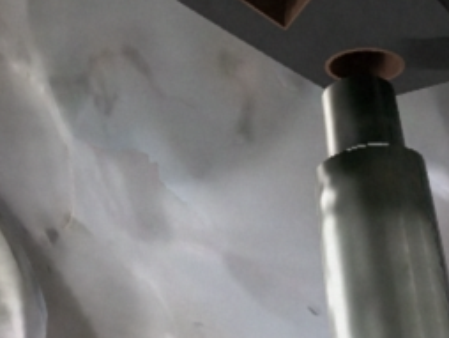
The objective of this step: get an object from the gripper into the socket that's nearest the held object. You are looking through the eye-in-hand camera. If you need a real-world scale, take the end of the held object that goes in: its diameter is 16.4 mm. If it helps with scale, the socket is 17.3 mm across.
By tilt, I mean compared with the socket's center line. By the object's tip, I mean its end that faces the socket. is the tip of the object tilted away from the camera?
yes

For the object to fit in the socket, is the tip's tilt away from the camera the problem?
Yes

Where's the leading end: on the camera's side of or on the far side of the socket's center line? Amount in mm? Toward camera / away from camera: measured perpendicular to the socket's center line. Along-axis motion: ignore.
5.4 mm to the camera's side

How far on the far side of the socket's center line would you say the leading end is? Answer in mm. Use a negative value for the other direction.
-5.4

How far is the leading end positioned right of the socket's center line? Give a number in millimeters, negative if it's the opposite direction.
-1.7

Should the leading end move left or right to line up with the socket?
Right
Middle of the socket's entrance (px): [364, 67]
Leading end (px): [358, 97]
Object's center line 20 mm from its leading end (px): [370, 176]
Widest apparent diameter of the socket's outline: 72 px
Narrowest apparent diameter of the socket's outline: 32 px
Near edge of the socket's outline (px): [364, 50]
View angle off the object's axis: 55.7°
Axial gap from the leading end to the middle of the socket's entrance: 10.1 mm
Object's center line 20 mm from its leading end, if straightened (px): [360, 183]
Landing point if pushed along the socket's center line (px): [357, 57]
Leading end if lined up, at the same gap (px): [366, 105]
